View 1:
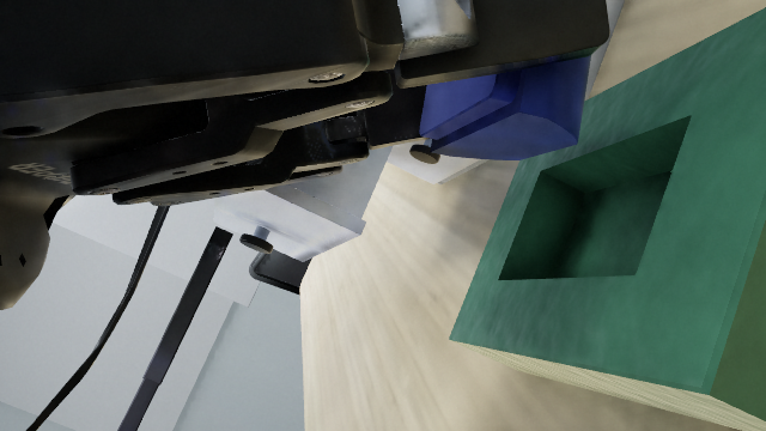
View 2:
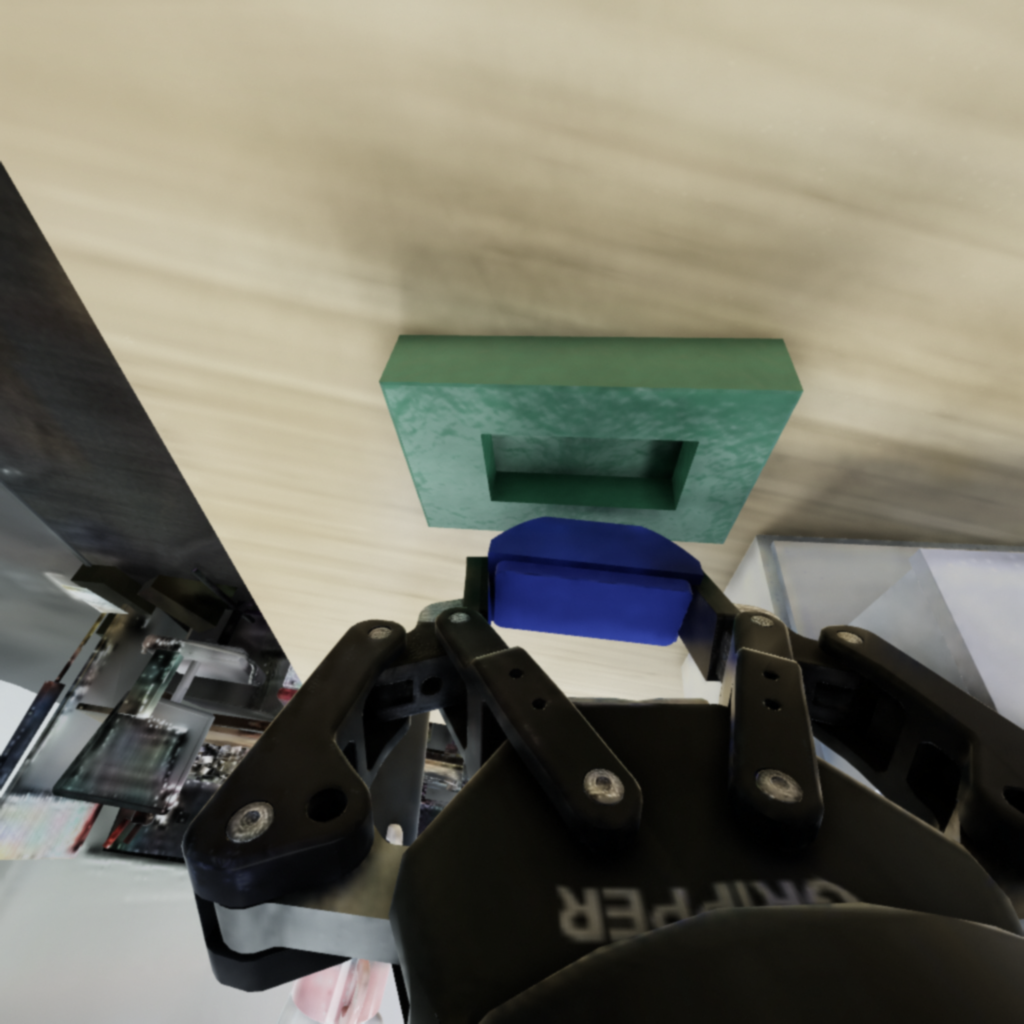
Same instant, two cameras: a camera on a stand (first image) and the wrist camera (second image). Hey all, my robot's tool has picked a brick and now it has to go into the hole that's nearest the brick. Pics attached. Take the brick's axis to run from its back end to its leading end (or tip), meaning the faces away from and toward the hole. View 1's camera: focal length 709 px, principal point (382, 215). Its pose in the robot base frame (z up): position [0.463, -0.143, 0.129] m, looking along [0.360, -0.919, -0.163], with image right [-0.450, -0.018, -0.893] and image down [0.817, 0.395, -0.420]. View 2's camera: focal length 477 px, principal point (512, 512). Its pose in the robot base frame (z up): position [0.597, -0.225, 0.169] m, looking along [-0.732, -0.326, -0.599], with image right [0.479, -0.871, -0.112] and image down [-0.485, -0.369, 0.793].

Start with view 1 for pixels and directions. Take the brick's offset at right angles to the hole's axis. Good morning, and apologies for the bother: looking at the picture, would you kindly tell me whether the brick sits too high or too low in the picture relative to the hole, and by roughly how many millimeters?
Too high, by 23.2 mm
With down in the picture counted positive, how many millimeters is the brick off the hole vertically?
-23.2 mm
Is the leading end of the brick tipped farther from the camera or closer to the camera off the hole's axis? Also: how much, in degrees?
5° farther
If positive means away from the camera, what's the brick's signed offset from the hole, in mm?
+12.4 mm
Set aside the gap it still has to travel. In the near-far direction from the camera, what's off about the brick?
It's too far from the camera.
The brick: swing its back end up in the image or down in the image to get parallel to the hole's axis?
Up
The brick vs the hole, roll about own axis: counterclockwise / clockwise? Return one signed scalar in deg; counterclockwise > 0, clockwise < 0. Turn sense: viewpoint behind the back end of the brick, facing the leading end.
-5
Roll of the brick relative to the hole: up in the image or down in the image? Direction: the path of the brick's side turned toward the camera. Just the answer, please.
Down
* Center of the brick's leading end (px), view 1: (556, 85)
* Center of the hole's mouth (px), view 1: (577, 212)
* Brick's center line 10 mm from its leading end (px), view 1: (516, 76)
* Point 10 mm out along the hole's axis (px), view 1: (540, 193)
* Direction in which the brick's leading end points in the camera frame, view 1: [0.97, 0.18, 0.19]
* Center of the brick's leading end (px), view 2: (586, 556)
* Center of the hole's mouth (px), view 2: (583, 474)
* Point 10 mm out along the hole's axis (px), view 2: (583, 498)
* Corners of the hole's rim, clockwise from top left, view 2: (480, 433), (699, 441), (675, 510), (490, 501)
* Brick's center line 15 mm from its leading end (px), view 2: (586, 588)
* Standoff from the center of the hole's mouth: 14.9 mm
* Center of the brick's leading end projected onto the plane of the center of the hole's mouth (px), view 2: (586, 522)
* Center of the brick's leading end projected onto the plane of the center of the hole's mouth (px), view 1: (609, 114)
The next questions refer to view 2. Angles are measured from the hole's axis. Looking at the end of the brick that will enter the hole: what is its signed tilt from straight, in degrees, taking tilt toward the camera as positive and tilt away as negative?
-14°
